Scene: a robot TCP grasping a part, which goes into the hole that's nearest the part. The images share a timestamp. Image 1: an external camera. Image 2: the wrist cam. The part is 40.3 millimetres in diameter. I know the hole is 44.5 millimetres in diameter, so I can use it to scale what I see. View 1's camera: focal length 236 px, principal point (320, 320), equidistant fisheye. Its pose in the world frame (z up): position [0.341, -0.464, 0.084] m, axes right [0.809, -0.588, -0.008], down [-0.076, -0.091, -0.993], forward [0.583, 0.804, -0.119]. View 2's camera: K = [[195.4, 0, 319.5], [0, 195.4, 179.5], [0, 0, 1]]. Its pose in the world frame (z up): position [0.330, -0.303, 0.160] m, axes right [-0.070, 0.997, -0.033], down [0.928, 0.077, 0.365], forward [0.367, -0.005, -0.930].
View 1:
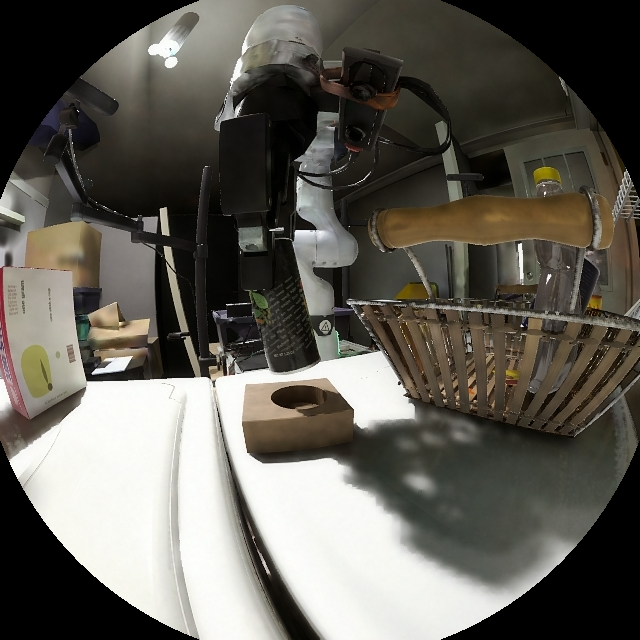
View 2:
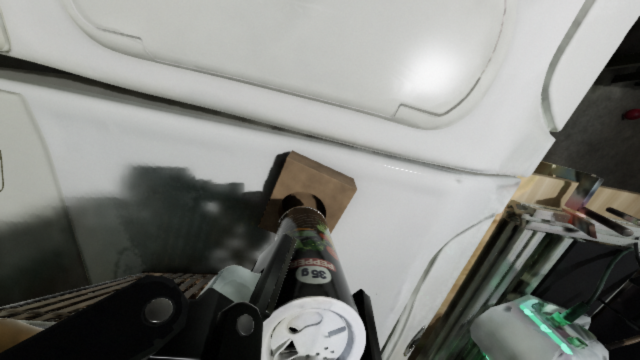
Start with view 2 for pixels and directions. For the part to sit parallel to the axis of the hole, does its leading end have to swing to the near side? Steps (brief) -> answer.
Leading end at (302, 229)
50 mm back along its center line: (305, 269)
If it were straight, that would be at (292, 282)
The difference has a component of 12.9 px to the near side
At about 1.33 px/mm, that's 12.9 / 1.33 = 9.7 mm
Its rear end leans asin(9.7 / 50) = 11° that way, so its leading end points to the far side
=> yes

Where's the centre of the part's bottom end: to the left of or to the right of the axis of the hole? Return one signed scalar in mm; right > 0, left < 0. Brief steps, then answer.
Leading end at (302, 229), hole at (302, 213)
Gap along the axis ≈ 24.6 mm
Pushed straight in, it lands at (305, 213)
Its miss has a component of 3.6 px right
Scale that way ≈ 1.08 px/mm
Offset = 3.6 / 1.08 = 3.3 mm
=> 3.3

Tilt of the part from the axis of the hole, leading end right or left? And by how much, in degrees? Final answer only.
6° left
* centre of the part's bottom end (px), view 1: (295, 365)
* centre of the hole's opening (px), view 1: (299, 395)
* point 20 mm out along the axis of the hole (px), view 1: (298, 372)
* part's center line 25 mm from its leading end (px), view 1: (286, 333)
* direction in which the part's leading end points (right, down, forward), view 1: [0.23, 0.97, 0.11]
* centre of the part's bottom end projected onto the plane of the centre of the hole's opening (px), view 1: (296, 394)

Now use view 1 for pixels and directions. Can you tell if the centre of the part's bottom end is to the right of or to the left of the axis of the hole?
left
